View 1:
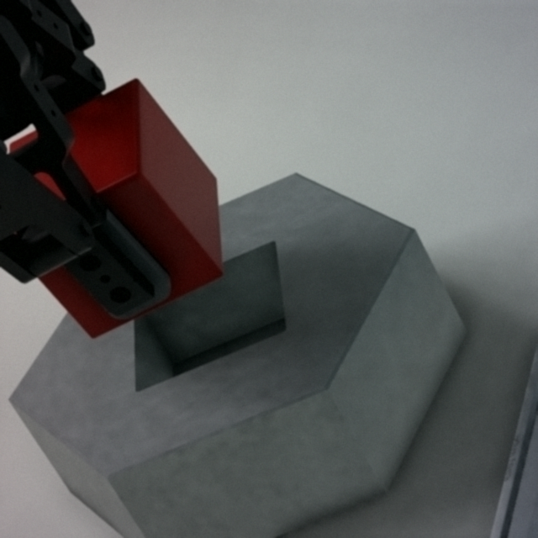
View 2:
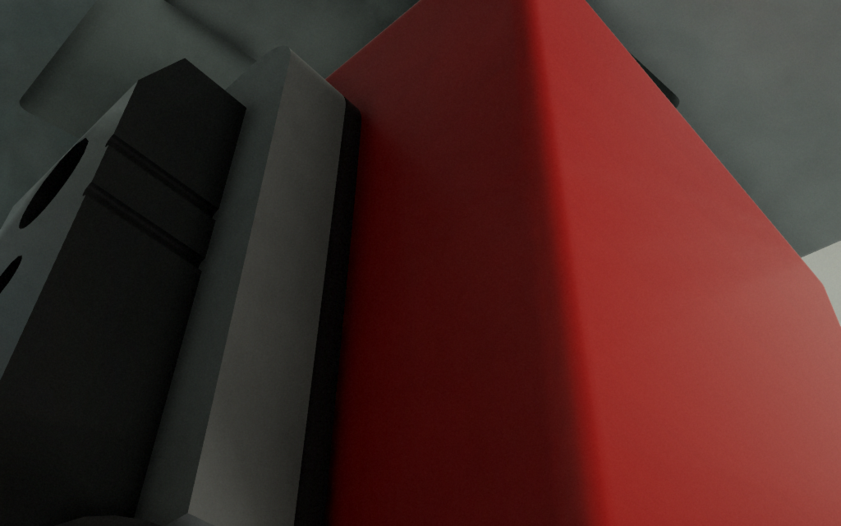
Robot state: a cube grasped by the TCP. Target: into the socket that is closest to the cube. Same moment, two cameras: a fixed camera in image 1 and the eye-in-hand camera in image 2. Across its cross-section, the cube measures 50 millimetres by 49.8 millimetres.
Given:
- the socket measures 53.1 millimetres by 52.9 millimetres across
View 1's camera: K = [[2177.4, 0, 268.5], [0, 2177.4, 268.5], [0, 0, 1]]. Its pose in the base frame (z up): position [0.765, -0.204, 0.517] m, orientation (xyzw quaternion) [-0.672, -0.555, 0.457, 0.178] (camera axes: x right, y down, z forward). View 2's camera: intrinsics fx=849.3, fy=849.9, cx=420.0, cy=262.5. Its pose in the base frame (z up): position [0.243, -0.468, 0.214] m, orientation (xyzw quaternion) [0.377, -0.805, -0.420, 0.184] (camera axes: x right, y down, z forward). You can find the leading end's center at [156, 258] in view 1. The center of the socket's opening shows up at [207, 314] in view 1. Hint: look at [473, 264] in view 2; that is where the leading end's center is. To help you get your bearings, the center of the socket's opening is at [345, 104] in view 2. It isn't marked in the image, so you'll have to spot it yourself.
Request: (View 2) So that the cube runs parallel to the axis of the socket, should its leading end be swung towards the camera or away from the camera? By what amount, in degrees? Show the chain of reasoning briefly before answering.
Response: If it were straight, the cube would be seen about 55° from end-on
It's seen about 46° from end-on
Its rear end leans 55 - 46 = 9° towards the camera, so its leading end points away from the camera
Answer: Towards, 9°
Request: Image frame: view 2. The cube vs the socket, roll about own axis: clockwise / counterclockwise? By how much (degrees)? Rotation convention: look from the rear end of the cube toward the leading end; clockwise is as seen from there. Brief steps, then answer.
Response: Across its leading end, its midline runs from [306, 363] to [698, 129]
Matched to the socket, that would run from [317, 370] to [687, 118]
So it's rolled about 4° clockwise
Answer: Clockwise, 4°
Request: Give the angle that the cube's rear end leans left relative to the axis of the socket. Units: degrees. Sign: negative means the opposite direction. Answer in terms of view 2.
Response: 1
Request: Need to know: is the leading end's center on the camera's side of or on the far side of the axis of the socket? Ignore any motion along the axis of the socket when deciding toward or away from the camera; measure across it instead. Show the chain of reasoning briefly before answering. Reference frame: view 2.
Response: View 2: leading end at [473, 264], socket at [345, 104]
View 1: leading end at [156, 258], socket at [207, 314]
Let g be the gap along the axis, d the offset away from view 2's camera, and s the offset to the right in view 2
s ≈ 14.2 mm
In view 2 it looks 14.0 mm out along the axis: 0.7 g + 0.71 d - 0.07 s = 14.0
In view 1 it looks -5.1 mm across the axis (right is positive): 0.89 d - 0.45 s = -5.1
Solving: g = 19.9 mm, d = 1.4 mm
Answer: Far side
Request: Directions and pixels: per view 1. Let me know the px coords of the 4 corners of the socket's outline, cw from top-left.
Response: [133, 299], [275, 239], [286, 330], [135, 393]
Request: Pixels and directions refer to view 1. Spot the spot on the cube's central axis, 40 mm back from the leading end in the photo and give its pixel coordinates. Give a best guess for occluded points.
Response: [88, 178]
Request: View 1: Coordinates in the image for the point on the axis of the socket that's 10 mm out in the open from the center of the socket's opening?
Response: [193, 291]
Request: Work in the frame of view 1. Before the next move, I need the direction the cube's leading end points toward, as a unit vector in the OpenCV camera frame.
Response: [0.50, 0.63, 0.59]
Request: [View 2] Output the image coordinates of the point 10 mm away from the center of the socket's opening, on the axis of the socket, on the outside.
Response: [338, 171]
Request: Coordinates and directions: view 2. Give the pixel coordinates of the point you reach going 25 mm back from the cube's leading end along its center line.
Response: [478, 489]
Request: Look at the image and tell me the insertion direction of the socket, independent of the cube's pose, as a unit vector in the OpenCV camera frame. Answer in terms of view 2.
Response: [0.02, -0.81, 0.58]
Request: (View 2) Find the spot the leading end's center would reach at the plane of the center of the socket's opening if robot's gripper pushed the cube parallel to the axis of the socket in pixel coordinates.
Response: [470, 119]
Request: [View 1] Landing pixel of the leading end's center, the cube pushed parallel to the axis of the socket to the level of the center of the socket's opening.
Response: [183, 304]
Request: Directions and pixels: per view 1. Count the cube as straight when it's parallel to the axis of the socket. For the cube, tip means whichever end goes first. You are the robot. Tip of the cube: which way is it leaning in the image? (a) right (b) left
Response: a
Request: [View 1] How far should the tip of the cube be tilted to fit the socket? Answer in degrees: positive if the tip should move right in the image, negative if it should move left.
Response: -8°
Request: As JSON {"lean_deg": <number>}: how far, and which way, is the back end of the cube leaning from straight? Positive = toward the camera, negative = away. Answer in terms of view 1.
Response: {"lean_deg": 5}
